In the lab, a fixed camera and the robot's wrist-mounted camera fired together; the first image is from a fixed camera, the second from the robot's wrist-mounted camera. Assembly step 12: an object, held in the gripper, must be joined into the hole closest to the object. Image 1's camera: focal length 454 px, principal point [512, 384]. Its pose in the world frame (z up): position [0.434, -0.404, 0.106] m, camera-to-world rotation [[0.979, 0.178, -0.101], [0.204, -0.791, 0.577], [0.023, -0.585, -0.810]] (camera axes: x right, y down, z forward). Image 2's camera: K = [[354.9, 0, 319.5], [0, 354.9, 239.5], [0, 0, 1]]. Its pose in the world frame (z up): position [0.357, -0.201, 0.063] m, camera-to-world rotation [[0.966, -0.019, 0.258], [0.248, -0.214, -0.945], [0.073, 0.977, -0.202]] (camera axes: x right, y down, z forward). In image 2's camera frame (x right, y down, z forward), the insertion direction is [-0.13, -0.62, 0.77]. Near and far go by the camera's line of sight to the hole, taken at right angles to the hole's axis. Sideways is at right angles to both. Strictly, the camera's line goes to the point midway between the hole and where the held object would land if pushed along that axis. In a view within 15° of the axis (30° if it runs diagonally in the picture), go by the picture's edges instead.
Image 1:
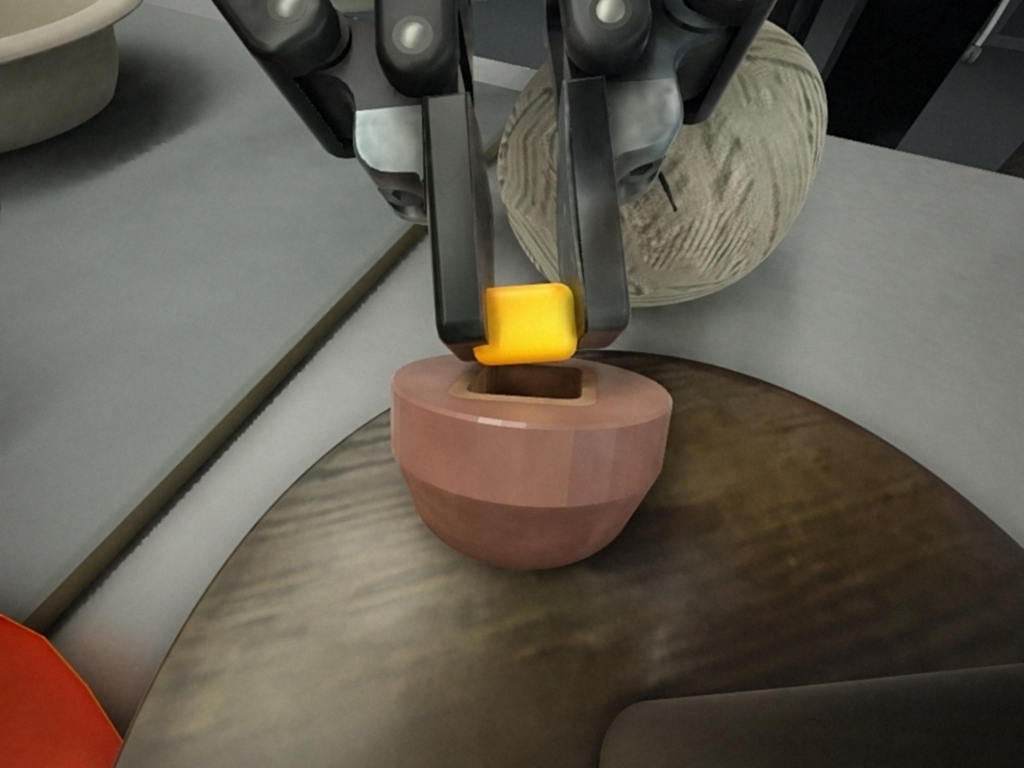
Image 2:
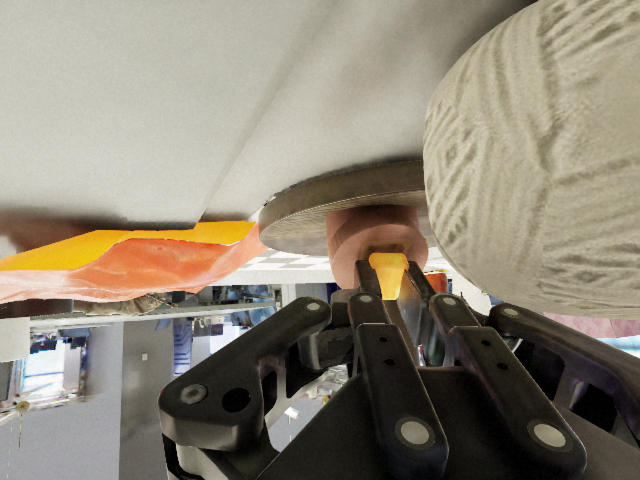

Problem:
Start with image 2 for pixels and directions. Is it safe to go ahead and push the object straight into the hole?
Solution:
Not yet. Swing the object's rear end 6 degrees to the right and 8 degrees away from the viewer, pivoting on its leading end. Then push it straight in.
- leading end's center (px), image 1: [532, 358]
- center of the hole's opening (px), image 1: [530, 378]
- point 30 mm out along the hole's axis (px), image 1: [544, 195]
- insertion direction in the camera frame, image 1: [-0.06, 0.96, 0.26]
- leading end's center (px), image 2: [383, 268]
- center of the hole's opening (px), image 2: [380, 263]
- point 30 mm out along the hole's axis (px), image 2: [399, 312]
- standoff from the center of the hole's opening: 4 mm
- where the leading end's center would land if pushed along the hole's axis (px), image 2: [380, 263]
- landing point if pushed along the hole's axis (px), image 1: [531, 378]
